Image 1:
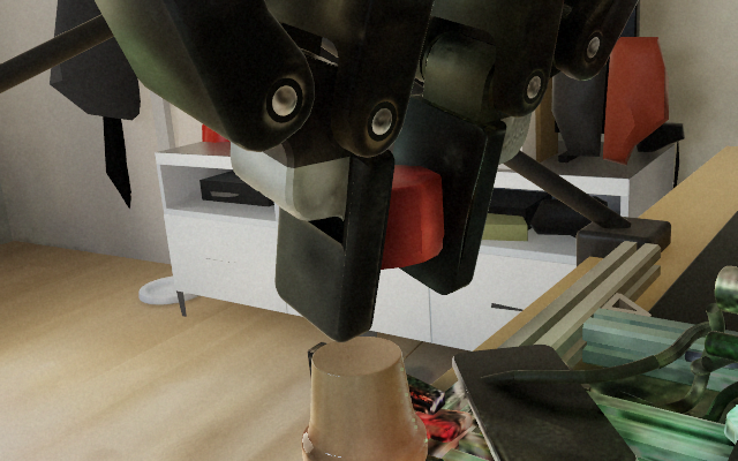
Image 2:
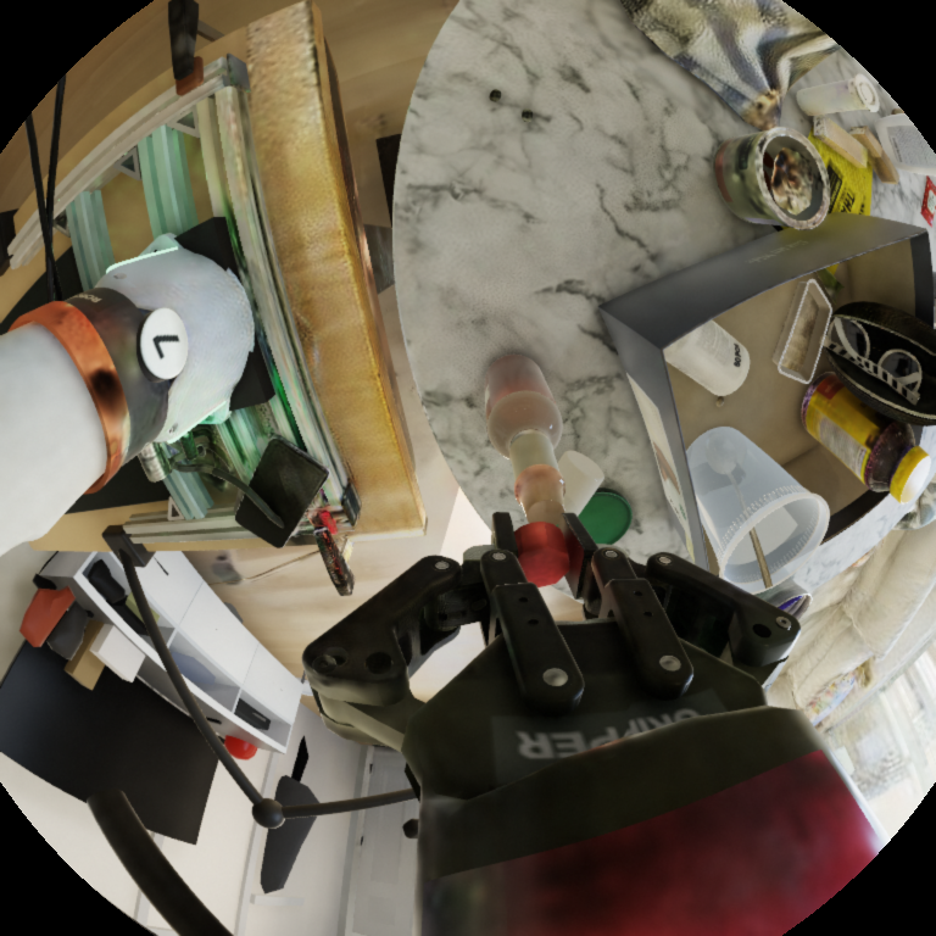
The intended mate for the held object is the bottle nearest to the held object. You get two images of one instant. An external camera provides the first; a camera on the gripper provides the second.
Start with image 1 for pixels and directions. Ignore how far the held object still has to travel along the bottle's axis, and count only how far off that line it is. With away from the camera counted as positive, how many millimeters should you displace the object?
-4 mm
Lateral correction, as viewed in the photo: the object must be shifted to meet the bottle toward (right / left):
Left
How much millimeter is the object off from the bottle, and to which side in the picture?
6 mm to the right
